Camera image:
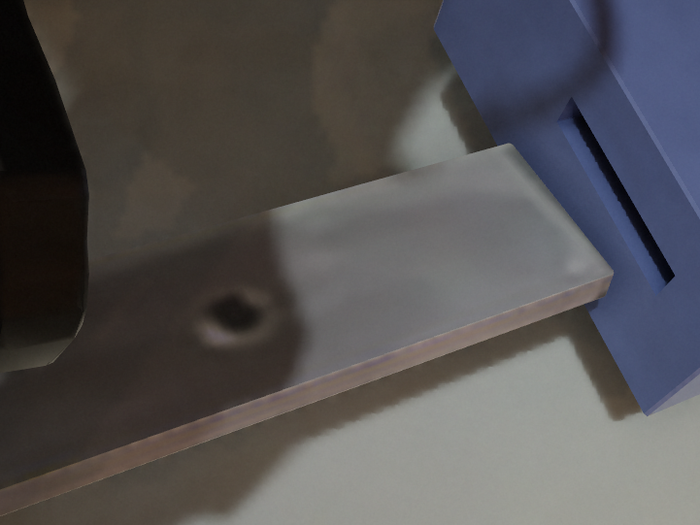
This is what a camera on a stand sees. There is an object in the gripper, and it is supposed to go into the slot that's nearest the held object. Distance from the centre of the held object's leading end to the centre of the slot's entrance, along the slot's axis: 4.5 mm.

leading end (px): [560, 214]
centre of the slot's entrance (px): [613, 195]
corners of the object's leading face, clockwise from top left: [511, 142], [622, 268], [613, 291], [505, 166]
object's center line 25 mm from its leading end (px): [420, 257]
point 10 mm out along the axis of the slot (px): [559, 211]
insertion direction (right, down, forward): [0.85, -0.31, 0.43]
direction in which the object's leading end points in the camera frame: [0.84, -0.32, 0.44]
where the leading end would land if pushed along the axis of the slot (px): [583, 207]
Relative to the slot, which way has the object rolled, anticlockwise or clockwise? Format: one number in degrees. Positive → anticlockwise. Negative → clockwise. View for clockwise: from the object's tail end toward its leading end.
16.5
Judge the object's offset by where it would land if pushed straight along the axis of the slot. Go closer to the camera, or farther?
Closer.
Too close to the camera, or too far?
Too far.
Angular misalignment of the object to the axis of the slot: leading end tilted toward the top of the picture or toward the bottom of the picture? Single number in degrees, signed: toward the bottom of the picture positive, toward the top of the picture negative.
-0.8
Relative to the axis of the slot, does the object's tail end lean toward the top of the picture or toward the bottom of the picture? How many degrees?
0.8 degrees down
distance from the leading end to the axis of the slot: 8.5 mm
